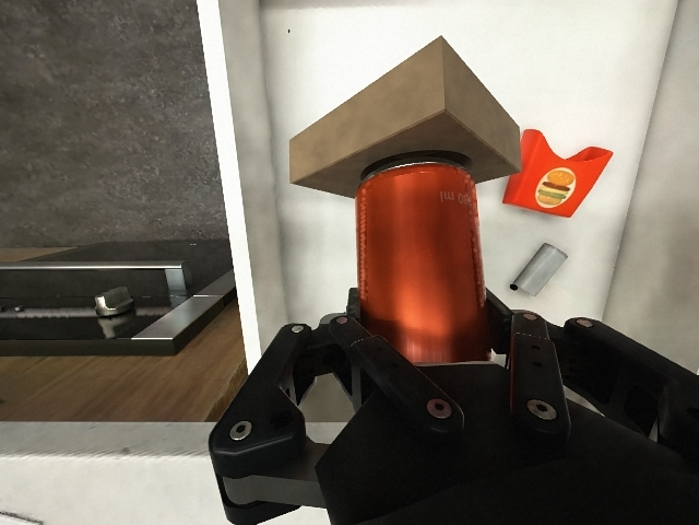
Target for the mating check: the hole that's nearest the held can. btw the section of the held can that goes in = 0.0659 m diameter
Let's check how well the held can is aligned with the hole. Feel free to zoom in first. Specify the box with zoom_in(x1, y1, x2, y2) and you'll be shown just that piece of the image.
zoom_in(220, 80, 540, 400)
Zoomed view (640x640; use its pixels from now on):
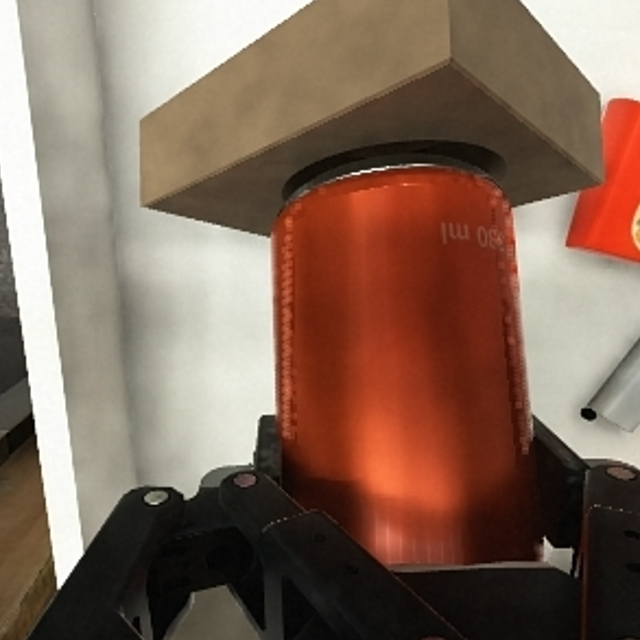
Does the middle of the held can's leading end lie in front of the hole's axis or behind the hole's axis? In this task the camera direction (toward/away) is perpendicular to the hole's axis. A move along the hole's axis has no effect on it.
In front
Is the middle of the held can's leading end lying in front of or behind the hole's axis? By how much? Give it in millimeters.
12 mm in front
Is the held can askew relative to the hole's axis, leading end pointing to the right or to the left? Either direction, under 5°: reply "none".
none
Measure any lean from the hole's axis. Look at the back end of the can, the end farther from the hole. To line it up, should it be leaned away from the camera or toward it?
Away
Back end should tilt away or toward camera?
away
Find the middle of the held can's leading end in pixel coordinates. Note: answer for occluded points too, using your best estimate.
(383, 198)
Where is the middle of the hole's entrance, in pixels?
(389, 188)
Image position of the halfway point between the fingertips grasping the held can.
(384, 432)
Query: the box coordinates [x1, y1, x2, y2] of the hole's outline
[281, 140, 506, 221]
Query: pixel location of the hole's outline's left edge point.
(283, 200)
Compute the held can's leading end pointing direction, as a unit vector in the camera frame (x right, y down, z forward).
[-0.03, -0.99, 0.14]
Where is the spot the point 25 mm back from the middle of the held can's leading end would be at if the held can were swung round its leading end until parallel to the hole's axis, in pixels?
(387, 284)
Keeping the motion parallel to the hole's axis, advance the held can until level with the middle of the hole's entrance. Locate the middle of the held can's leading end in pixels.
(382, 174)
